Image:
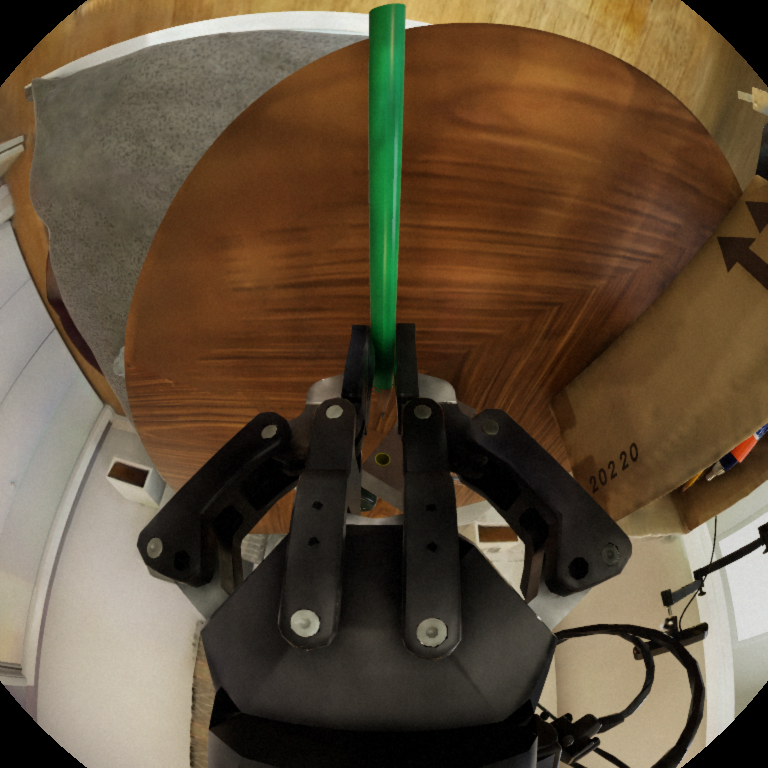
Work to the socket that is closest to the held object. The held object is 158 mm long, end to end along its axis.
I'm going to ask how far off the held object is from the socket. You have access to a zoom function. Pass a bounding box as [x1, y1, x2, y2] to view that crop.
[300, 360, 430, 490]
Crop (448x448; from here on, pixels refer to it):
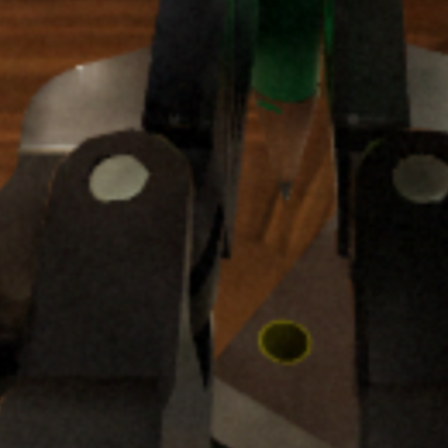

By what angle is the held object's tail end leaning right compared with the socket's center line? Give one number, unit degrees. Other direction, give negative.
0

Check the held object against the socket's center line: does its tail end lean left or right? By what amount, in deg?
0°

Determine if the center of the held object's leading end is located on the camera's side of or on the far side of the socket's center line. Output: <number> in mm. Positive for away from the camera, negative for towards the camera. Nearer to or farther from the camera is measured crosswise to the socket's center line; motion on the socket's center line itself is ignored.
3.6

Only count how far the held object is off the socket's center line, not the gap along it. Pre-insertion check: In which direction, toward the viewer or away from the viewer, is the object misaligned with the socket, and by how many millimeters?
Away from the viewer, 3.6 mm

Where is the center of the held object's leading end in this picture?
(285, 199)

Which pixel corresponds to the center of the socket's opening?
(284, 341)

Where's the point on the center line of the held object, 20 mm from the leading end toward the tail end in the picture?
(286, 103)

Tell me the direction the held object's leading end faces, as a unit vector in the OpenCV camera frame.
[-0.01, 0.68, 0.73]

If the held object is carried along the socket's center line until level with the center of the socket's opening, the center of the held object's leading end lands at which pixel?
(285, 322)
